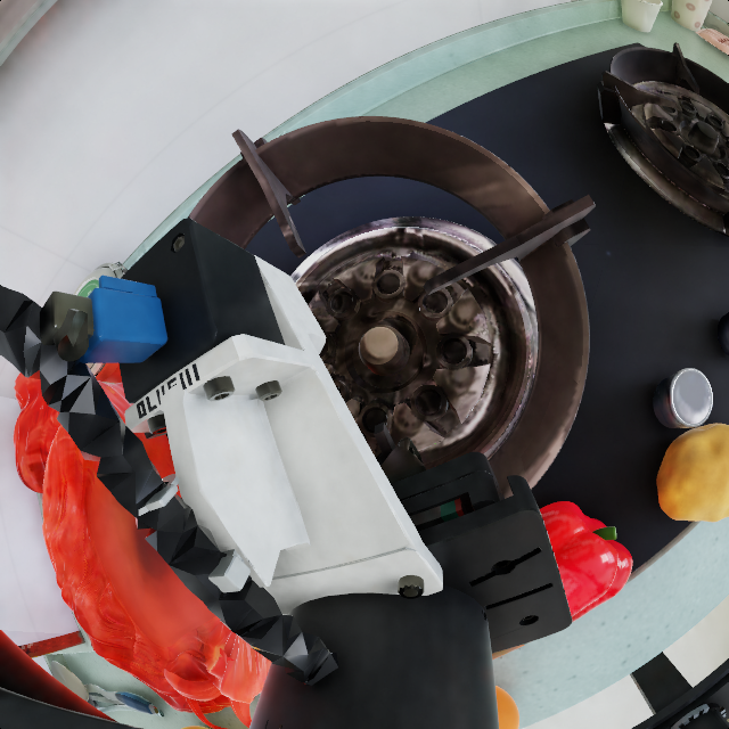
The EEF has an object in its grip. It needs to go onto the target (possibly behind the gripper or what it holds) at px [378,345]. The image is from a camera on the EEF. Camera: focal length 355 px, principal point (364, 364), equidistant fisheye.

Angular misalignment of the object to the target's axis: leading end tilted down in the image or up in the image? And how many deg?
up, 14.1°
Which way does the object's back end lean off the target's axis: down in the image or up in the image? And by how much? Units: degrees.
down, 14.1°
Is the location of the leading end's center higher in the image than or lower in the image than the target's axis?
lower
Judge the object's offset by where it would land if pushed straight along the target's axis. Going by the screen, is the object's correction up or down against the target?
The correction is up on the screen.
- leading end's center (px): (362, 339)
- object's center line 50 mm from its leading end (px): (332, 334)
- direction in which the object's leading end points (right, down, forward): [0.27, -0.03, 0.96]
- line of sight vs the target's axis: 21.9°
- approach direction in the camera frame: [0.30, 0.21, 0.93]
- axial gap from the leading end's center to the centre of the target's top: 27.5 mm
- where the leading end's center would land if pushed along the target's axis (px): (375, 350)
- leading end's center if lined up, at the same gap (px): (366, 333)
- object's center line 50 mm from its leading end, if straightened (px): (329, 309)
